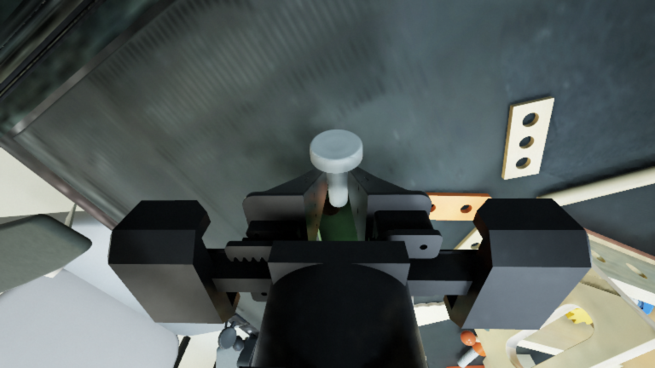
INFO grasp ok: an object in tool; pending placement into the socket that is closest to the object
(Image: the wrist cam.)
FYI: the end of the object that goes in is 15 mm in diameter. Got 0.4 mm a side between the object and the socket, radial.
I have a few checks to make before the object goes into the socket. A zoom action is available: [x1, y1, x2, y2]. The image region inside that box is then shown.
[290, 140, 390, 240]
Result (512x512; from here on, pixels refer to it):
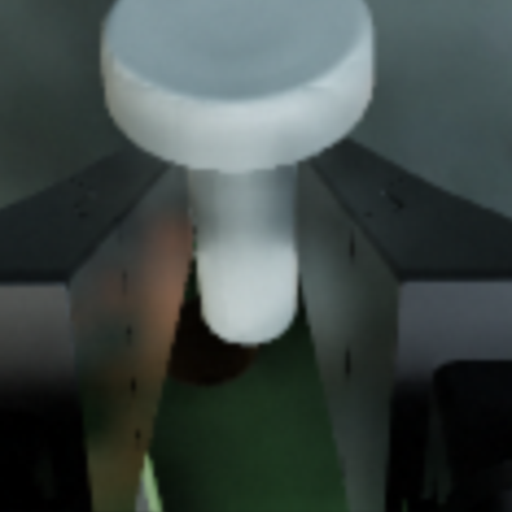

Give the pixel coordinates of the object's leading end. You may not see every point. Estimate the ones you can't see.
(249, 309)

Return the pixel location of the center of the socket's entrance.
(205, 340)

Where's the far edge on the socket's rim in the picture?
(204, 299)

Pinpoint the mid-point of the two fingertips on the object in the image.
(252, 144)

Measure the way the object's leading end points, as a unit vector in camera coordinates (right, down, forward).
[0.06, 0.69, 0.72]

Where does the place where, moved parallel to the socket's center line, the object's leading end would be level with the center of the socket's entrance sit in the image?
(249, 329)

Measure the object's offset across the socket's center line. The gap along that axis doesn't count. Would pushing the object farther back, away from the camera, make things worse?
Yes

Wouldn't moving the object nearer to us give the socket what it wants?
Yes

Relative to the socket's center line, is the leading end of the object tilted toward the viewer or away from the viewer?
Toward
